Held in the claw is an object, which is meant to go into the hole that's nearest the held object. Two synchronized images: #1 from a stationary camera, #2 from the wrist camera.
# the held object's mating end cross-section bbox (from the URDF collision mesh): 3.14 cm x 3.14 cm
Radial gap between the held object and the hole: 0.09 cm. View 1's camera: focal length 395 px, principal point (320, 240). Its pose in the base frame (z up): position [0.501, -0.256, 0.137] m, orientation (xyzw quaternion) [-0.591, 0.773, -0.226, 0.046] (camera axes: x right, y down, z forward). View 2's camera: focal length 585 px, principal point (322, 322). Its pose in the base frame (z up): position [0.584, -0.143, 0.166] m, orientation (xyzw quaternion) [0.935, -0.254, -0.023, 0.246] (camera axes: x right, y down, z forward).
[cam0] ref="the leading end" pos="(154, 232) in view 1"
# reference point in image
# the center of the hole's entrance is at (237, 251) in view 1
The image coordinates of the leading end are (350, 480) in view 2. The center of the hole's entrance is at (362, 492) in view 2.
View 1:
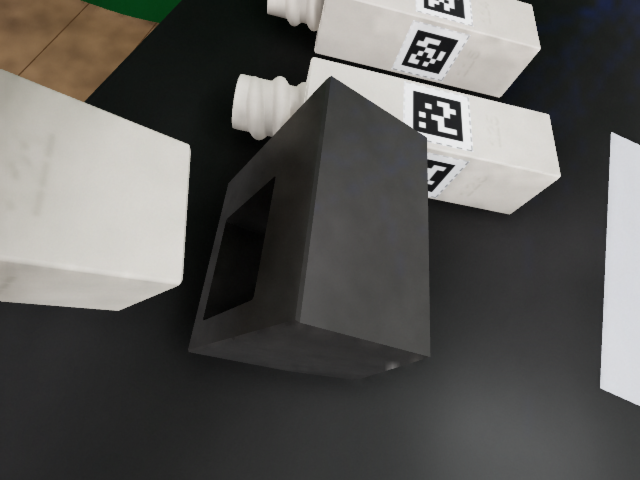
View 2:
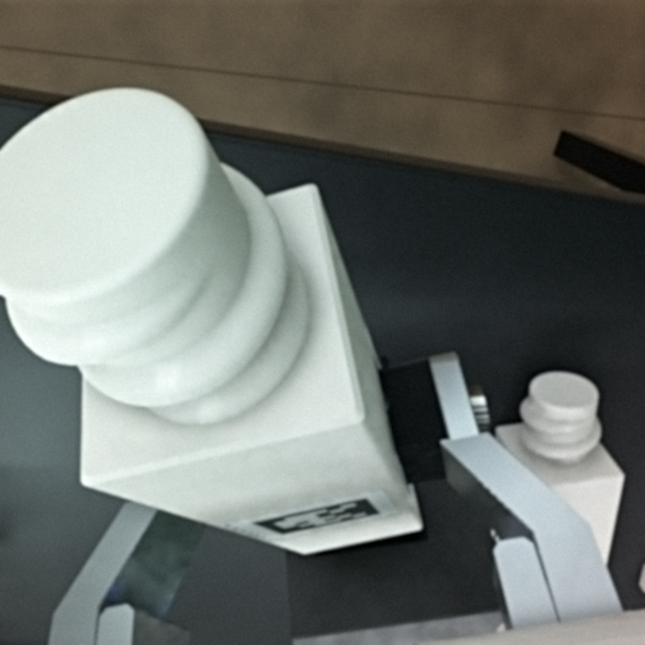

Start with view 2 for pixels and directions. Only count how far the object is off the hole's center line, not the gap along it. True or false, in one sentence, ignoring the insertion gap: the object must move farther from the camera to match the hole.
True, it must move farther from the camera.

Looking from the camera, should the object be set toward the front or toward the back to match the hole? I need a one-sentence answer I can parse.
It should be set toward the back.

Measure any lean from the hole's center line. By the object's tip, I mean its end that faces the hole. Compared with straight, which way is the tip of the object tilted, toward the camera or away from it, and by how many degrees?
Away from the camera, 13°

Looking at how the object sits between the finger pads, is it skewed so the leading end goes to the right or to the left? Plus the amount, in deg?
0°

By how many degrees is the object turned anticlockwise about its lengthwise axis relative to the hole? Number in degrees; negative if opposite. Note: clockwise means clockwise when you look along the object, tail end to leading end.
2

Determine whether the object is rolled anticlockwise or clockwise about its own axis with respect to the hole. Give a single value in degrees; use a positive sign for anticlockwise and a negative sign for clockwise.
2

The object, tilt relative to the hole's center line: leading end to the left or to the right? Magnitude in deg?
right, 9°
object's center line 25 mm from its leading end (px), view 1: (22, 202)
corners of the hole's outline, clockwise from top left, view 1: (226, 219), (276, 175), (253, 299), (202, 320)
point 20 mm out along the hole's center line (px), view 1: (162, 226)
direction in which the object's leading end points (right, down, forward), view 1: [0.70, 0.21, 0.69]
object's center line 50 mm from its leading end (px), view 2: (306, 431)
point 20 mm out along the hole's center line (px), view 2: (362, 463)
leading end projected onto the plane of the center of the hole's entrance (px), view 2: (351, 510)
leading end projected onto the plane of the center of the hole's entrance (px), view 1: (242, 260)

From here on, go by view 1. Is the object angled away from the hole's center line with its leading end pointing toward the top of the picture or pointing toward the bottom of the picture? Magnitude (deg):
up, 5°

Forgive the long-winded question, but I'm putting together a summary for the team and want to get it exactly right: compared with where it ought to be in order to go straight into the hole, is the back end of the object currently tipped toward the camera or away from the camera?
Toward

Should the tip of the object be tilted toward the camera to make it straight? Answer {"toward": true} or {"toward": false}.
{"toward": true}

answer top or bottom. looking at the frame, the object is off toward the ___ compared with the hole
bottom

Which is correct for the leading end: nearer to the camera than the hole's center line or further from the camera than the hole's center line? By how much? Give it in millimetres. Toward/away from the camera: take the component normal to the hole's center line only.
nearer, 6.3 mm

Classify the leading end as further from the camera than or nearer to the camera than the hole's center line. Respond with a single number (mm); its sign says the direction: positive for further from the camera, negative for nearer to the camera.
-6.3
